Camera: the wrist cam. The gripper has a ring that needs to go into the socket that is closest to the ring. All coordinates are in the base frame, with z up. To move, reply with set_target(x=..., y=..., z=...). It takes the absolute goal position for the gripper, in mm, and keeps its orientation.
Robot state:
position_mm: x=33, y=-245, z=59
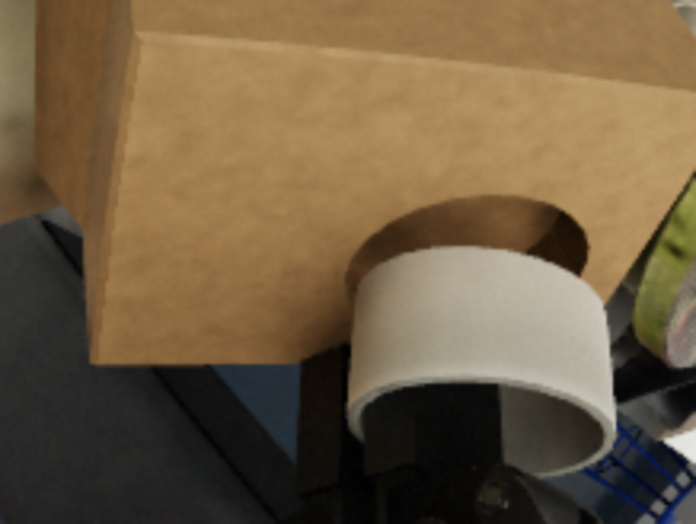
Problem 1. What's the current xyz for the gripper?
x=33, y=-245, z=59
